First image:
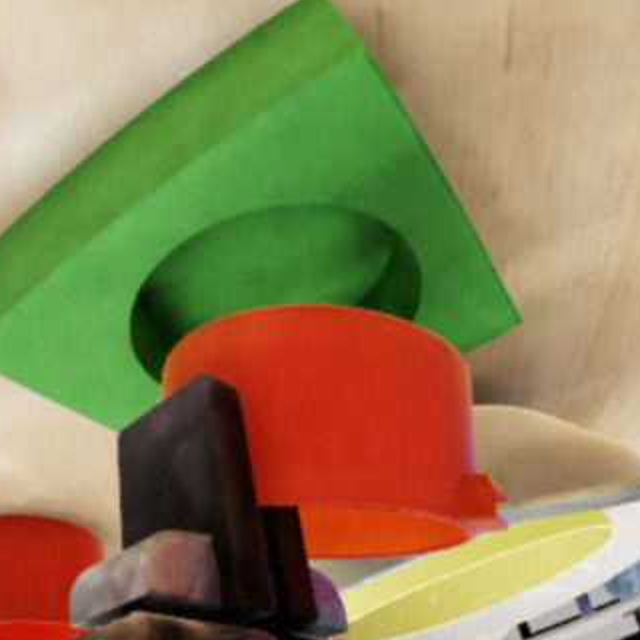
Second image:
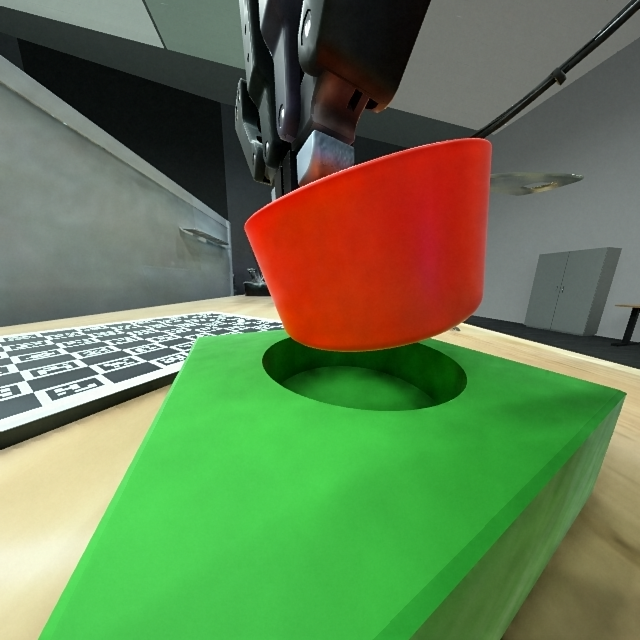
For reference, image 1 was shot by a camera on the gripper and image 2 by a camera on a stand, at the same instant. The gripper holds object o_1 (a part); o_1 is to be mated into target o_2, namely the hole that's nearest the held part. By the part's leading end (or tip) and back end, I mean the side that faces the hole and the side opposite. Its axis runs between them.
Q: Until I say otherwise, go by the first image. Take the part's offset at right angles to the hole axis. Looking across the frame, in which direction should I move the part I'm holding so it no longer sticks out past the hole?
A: To the left.

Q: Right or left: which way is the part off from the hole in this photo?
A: It's off to the right.

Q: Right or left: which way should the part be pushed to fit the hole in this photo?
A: It should be pushed to the left.

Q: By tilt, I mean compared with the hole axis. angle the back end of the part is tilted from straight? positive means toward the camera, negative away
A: -10°

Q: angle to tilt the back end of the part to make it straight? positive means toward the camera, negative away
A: +10°

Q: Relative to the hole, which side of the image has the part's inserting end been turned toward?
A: Right
